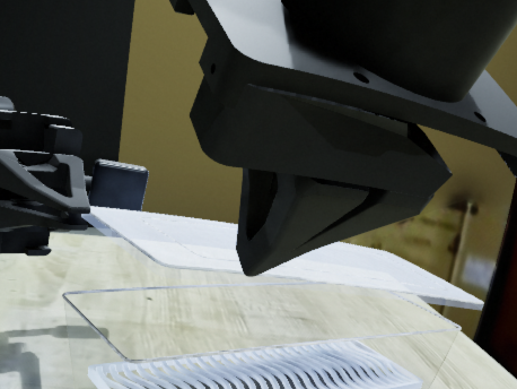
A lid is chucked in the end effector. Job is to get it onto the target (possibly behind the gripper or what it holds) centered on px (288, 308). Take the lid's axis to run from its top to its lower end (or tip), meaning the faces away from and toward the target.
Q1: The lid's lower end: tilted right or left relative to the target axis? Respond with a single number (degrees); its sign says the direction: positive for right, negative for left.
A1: -6
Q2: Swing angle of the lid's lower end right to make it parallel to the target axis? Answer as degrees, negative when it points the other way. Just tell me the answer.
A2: +6
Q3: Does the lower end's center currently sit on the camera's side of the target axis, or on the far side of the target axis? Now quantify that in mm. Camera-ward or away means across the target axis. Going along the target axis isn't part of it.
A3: Can't tell exactly from this view: probably between 3 mm to the far side and 14 mm to the far side. I'd look again from closer, or from another side.
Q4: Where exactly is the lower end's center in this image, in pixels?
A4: (312, 263)
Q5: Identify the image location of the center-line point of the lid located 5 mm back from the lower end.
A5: (314, 255)
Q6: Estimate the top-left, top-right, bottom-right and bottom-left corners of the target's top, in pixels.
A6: (58, 292), (370, 281), (465, 328), (127, 363)
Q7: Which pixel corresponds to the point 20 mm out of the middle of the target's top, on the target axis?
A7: (293, 279)
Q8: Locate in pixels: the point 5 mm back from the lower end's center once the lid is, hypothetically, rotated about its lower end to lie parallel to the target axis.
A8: (314, 255)
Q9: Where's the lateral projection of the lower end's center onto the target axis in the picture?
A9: (297, 262)
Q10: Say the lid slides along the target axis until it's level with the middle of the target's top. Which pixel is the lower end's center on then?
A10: (303, 308)
